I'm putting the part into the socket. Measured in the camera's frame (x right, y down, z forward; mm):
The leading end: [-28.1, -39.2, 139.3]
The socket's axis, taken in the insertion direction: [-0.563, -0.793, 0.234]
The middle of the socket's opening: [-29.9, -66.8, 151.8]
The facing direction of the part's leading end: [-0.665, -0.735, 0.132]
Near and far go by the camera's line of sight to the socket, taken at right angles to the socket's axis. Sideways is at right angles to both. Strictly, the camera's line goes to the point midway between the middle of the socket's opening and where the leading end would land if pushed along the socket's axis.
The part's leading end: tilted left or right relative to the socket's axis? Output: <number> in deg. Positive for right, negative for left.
-6

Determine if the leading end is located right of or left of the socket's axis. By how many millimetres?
left, 14 mm

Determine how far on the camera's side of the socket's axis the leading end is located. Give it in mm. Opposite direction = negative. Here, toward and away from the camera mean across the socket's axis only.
7

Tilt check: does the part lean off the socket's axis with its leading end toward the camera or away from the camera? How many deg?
toward, 6°
